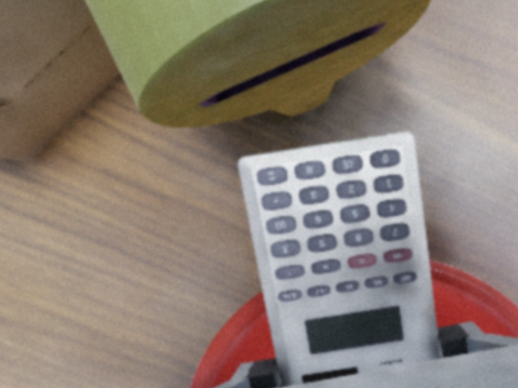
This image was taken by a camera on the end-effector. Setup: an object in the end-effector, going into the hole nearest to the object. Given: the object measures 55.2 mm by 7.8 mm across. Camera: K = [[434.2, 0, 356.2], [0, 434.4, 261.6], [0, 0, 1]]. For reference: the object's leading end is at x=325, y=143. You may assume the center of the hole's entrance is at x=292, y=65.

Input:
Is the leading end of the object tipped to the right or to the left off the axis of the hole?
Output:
Right
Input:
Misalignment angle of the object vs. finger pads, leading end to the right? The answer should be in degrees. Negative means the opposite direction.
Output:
2.0
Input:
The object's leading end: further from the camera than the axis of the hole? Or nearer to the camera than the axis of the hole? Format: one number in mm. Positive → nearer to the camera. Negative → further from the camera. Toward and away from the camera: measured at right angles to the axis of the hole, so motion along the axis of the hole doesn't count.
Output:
0
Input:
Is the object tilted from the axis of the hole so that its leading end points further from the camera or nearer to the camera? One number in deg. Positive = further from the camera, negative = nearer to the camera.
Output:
-1.0
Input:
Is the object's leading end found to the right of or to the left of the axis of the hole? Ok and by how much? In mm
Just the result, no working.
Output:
0 mm
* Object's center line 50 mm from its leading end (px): x=349, y=297
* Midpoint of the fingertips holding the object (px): x=360, y=360
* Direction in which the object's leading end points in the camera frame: [-0.15, -0.97, -0.19]
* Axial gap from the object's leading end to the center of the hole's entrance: 25 mm
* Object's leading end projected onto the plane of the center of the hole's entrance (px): x=292, y=65
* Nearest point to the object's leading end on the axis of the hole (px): x=324, y=143
